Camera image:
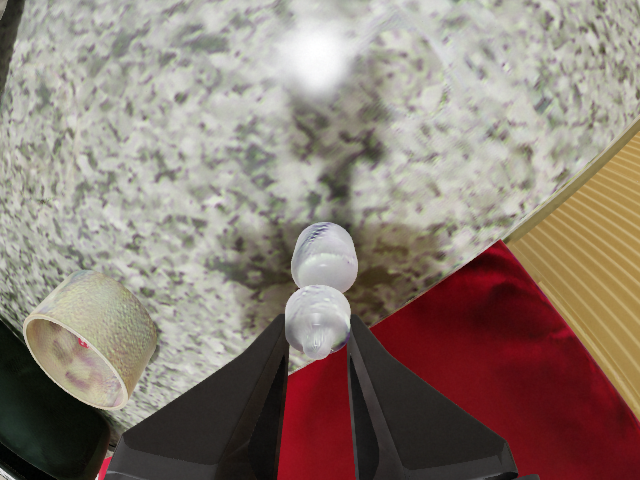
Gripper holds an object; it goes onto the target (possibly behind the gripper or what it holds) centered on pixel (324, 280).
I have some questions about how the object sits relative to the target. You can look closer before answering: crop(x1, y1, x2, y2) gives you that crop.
crop(230, 220, 400, 390)
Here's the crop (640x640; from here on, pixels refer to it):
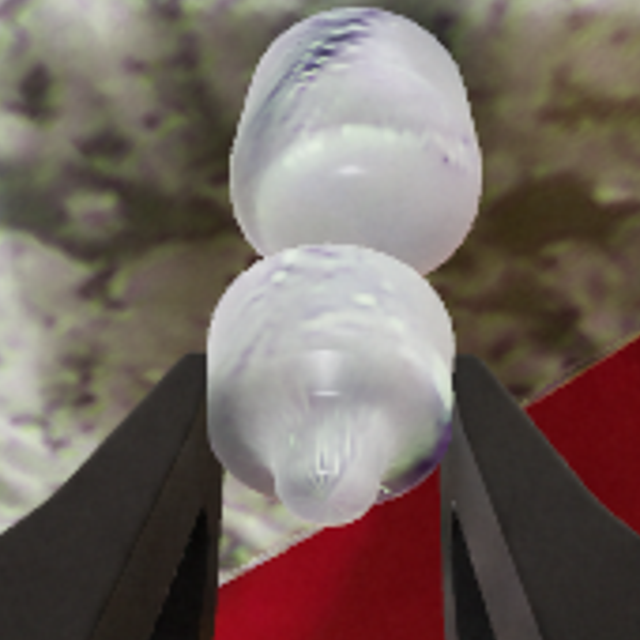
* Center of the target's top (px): [354, 226]
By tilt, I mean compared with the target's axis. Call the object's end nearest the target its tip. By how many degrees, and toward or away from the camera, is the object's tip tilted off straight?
2 degrees, toward the camera.
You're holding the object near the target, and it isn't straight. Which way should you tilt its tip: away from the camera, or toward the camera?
away
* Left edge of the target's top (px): [276, 223]
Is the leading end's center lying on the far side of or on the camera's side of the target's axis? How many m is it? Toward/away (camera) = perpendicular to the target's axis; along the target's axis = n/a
Camera's side, 0.002 m
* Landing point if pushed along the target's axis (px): [337, 211]
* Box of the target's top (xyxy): [278, 160, 431, 288]
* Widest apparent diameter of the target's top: 153 px
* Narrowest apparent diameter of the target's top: 127 px
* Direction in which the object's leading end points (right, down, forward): [0.01, -0.48, 0.88]
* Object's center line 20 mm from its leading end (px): [326, 491]
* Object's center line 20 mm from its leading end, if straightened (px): [324, 485]
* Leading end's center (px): [331, 335]
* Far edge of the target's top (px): [352, 289]
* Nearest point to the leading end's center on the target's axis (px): [351, 352]
